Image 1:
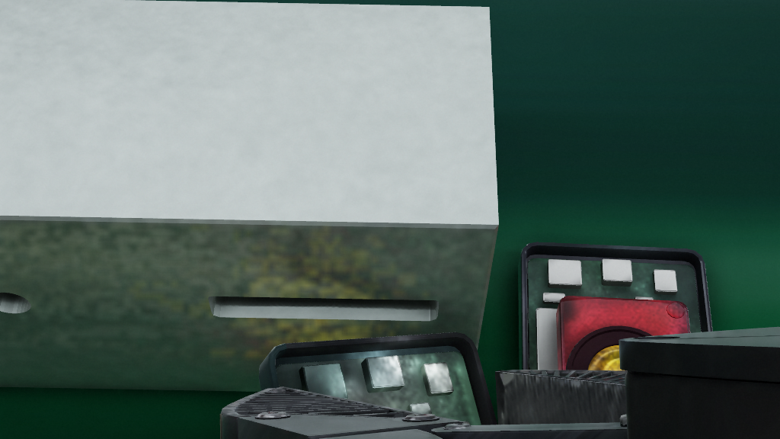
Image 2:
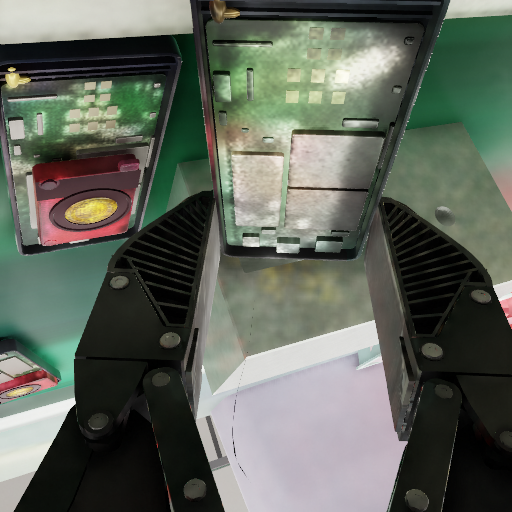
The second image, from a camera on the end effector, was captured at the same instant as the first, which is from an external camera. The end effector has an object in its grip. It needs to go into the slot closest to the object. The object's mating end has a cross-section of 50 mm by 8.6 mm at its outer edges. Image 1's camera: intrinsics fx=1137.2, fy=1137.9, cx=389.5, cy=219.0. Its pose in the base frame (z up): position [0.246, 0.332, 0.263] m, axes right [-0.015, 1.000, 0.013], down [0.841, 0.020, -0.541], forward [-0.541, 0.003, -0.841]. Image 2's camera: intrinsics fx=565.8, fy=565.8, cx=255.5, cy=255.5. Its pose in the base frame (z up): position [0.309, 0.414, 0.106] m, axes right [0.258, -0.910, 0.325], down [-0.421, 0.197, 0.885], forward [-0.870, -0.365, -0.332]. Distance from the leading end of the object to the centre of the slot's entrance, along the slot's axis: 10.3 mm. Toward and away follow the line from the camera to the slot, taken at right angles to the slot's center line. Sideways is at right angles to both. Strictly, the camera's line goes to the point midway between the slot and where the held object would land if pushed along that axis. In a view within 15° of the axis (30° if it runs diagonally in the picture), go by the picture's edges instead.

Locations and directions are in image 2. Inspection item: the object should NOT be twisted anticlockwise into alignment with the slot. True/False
False
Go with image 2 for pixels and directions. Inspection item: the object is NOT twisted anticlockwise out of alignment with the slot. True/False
True
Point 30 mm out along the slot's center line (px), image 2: (329, 210)
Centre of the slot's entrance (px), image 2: (300, 248)
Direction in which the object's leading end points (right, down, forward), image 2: [0.01, 0.46, 0.89]
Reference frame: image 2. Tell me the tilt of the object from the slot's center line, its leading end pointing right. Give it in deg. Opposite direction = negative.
14
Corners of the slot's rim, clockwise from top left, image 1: (207, 296), (439, 300), (437, 321), (212, 317)
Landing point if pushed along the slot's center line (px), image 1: (367, 302)
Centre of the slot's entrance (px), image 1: (324, 308)
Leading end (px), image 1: (366, 343)
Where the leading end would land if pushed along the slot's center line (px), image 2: (281, 261)
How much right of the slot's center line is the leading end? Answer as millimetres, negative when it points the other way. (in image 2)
-2.9
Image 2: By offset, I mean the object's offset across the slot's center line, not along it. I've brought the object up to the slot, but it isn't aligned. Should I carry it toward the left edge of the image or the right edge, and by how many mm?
The right edge, 2.9 mm
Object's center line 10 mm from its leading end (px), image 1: (376, 386)
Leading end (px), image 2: (289, 249)
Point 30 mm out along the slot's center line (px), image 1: (317, 434)
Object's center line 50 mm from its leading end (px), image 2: (297, 167)
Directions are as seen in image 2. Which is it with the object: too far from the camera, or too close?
Too close to the camera, 10.0 mm.
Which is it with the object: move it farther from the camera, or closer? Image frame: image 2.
Move it farther from the camera, 10.0 mm.
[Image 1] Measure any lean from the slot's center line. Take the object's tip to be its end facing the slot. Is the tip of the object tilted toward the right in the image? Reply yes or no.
no
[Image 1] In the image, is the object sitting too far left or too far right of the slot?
Right
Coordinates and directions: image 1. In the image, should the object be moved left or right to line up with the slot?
Left
